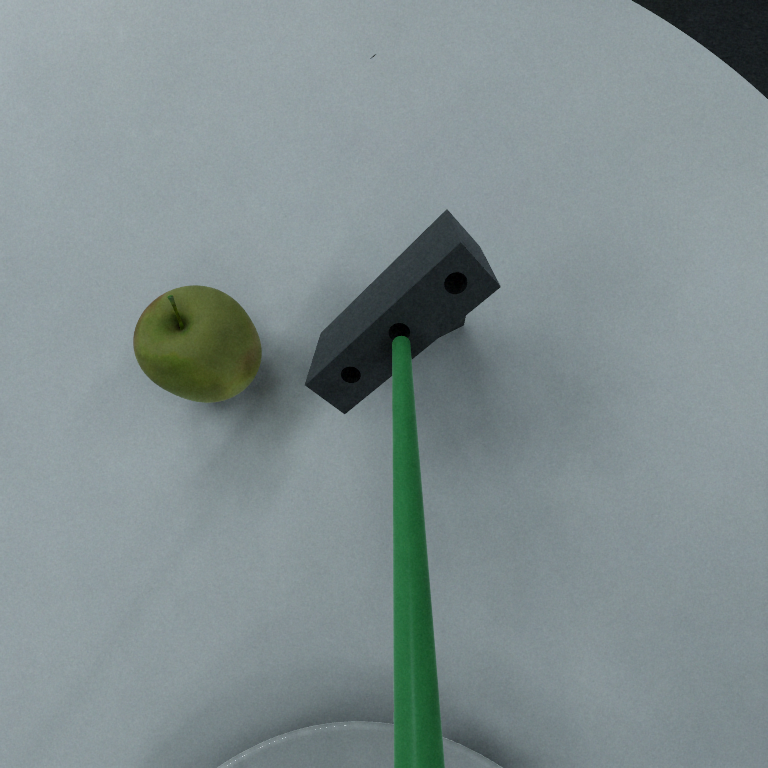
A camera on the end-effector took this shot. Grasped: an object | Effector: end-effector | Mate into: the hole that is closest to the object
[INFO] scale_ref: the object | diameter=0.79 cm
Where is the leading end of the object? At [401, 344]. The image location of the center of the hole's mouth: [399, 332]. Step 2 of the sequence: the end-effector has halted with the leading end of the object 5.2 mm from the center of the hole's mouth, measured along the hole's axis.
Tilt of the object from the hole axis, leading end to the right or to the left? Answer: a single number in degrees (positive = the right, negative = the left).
-0.7
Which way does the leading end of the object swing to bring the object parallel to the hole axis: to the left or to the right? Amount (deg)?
Right, 0.7°
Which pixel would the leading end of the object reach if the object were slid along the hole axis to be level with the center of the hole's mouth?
[401, 338]
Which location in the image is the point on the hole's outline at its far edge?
[399, 342]
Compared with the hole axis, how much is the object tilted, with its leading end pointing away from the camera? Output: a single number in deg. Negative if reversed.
2.2
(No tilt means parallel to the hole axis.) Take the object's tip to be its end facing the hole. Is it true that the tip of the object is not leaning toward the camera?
Yes
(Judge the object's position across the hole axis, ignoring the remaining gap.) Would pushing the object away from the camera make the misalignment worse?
Yes
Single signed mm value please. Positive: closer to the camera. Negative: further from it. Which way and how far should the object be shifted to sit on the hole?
2.7
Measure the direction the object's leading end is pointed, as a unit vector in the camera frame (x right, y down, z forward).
[0.01, -0.55, 0.83]
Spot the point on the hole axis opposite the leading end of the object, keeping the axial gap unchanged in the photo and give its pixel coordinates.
[399, 338]
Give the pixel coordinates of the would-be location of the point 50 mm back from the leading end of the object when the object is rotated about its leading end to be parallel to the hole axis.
[402, 419]
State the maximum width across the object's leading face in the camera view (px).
18 px
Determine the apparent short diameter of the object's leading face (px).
16 px
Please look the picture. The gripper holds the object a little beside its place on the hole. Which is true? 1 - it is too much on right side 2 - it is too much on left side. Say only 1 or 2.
1
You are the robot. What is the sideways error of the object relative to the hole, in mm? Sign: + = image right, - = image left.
+0.8 mm
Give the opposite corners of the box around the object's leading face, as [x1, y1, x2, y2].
[392, 335, 410, 351]
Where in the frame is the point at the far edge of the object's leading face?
[401, 352]
